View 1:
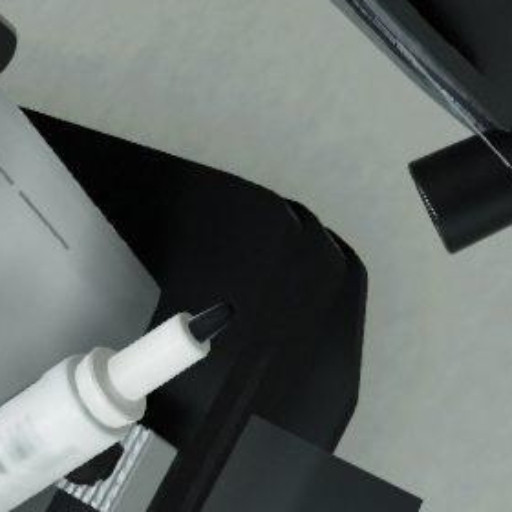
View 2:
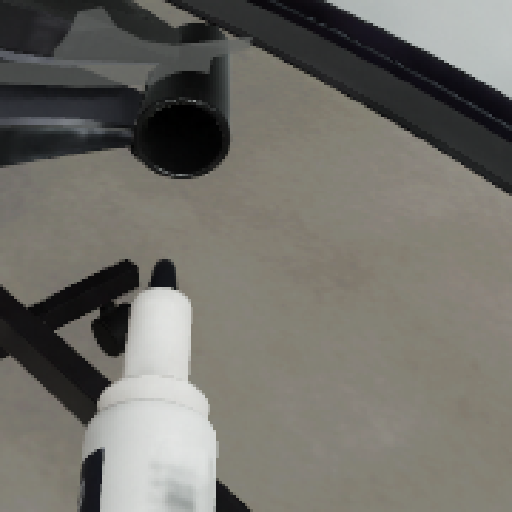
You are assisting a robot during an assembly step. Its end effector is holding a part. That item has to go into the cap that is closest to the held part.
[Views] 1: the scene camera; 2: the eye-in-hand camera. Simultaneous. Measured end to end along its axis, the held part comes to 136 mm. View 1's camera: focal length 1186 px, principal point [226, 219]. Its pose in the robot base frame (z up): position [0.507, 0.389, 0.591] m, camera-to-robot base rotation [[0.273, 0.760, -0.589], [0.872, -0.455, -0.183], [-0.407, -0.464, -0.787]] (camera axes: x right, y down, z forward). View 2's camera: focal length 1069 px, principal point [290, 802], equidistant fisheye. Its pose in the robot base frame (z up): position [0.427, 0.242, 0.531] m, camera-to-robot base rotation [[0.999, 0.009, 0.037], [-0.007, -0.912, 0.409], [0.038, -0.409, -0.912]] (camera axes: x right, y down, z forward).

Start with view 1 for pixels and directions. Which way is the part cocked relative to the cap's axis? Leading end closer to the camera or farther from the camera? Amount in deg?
12.6° closer

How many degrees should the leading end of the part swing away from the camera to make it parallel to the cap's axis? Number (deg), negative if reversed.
12.6

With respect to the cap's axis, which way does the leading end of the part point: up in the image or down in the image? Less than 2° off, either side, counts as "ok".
up

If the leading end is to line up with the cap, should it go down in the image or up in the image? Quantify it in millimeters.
1 mm up

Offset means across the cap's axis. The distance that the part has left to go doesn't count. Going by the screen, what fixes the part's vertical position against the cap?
Bring it higher
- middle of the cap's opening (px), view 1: [428, 209]
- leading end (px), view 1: [234, 306]
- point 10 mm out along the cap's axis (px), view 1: [363, 239]
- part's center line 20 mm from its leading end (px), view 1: [131, 374]
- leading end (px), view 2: [165, 260]
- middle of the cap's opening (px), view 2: [181, 139]
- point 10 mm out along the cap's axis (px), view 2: [176, 171]
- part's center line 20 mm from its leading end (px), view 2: [154, 387]
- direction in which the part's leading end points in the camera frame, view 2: [0.00, -0.98, 0.22]
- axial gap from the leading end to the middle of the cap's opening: 31 mm
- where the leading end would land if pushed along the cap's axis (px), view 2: [181, 149]
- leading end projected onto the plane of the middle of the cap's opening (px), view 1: [430, 215]

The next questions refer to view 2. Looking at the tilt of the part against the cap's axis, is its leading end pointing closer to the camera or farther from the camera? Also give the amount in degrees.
14.6° closer

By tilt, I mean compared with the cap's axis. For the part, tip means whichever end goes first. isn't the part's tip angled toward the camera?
yes

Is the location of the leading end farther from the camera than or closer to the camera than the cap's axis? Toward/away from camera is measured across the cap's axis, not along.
farther

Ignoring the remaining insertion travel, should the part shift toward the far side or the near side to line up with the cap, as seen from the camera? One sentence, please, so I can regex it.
It should shift toward the near side.
